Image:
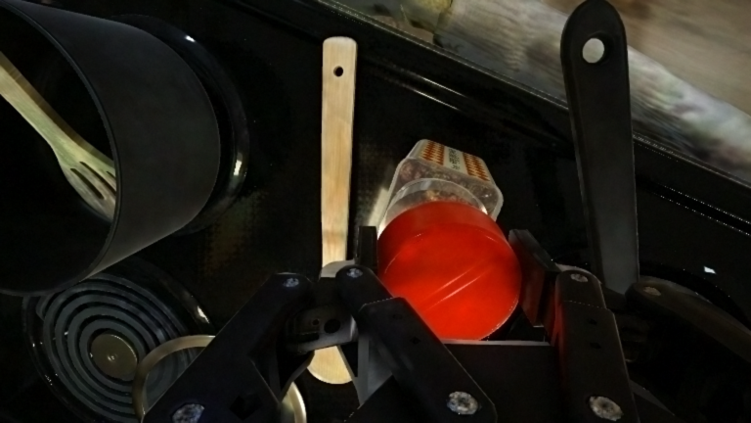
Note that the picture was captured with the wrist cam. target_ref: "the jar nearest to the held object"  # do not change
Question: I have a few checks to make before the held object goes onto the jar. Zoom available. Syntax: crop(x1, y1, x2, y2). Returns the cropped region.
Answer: crop(320, 130, 590, 400)
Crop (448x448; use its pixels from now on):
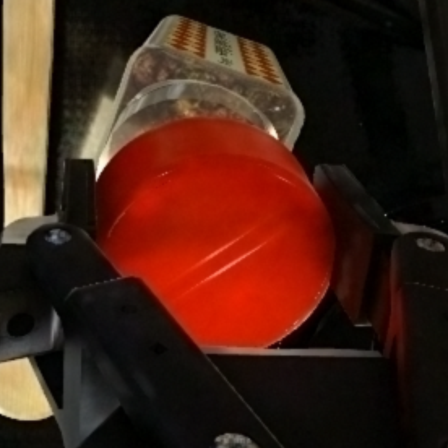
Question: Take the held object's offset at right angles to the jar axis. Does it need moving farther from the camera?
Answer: No.
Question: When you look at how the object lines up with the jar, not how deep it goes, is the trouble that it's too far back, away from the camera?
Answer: Yes
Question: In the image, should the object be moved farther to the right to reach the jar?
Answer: No
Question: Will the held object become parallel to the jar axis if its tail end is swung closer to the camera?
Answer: yes
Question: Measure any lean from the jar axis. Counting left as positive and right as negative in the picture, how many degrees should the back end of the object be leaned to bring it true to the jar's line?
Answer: 11°
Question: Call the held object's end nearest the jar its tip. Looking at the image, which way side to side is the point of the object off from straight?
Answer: Left
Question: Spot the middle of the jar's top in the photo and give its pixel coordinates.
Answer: (186, 189)
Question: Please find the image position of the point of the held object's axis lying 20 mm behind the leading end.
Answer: (212, 264)
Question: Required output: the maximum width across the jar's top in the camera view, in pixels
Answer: 188 px
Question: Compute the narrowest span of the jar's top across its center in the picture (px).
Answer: 173 px
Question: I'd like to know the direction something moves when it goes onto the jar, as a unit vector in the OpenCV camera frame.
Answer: [0.17, -0.27, 0.95]
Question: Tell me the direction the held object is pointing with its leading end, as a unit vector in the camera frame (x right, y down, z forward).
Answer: [-0.02, -0.40, 0.92]
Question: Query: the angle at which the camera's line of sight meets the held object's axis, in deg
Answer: 32 degrees
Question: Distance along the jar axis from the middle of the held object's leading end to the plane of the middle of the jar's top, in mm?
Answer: 13.9 mm
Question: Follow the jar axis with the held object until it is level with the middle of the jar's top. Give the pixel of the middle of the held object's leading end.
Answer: (199, 200)
